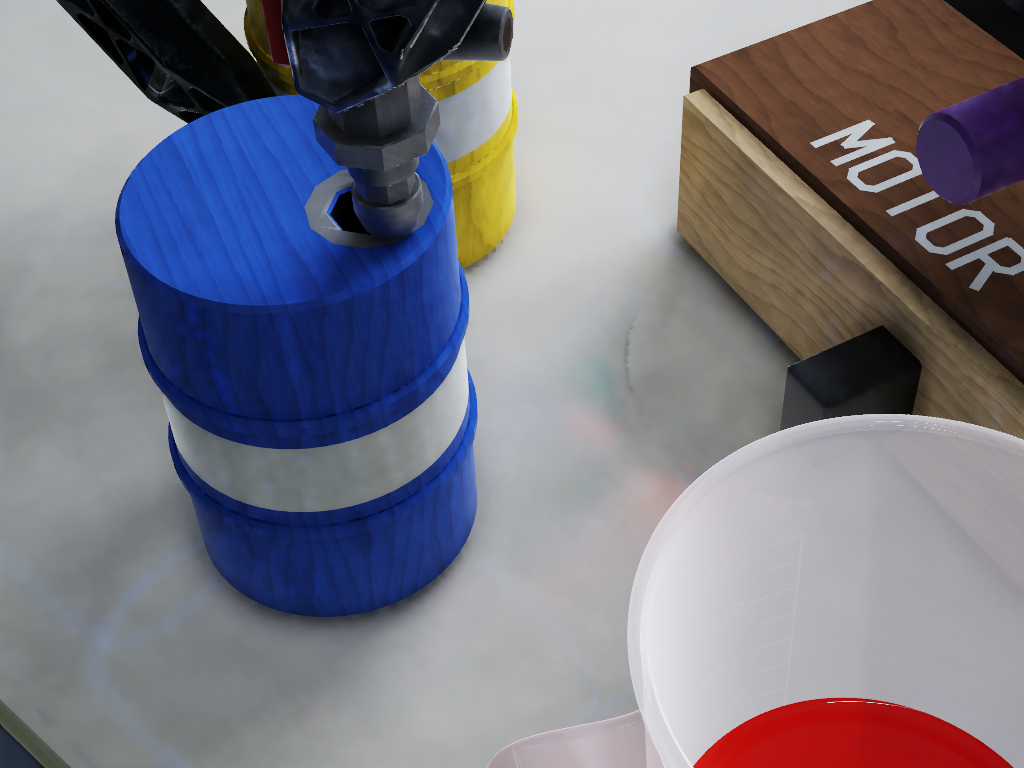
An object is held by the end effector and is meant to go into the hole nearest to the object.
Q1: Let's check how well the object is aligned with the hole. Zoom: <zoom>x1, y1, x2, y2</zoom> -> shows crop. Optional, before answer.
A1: <zoom>250, 70, 540, 360</zoom>
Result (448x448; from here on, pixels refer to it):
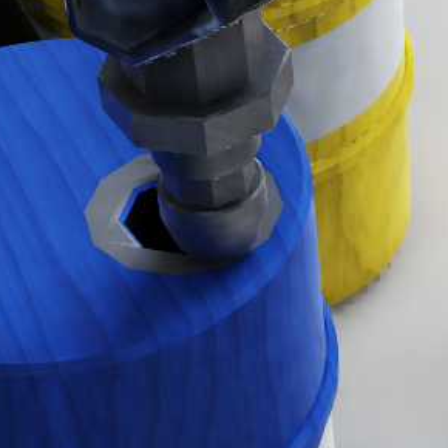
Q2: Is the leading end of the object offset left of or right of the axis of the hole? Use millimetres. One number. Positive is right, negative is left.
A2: 3.4
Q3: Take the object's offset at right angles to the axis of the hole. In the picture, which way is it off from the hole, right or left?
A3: right
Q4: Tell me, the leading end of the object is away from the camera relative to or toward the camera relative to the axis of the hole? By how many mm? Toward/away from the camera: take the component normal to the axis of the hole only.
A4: toward, 6.2 mm
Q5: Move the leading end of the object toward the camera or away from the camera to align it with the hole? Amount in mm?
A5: away, 6.2 mm
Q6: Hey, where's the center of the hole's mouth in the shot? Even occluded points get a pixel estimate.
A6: (183, 208)
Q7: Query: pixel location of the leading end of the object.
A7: (217, 233)
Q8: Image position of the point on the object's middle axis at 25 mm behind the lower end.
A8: (192, 52)
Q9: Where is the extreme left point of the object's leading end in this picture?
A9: (171, 239)
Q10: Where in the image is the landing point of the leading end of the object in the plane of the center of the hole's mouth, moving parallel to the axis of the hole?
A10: (218, 240)
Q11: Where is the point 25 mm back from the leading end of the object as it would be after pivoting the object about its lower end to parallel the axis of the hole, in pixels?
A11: (195, 51)
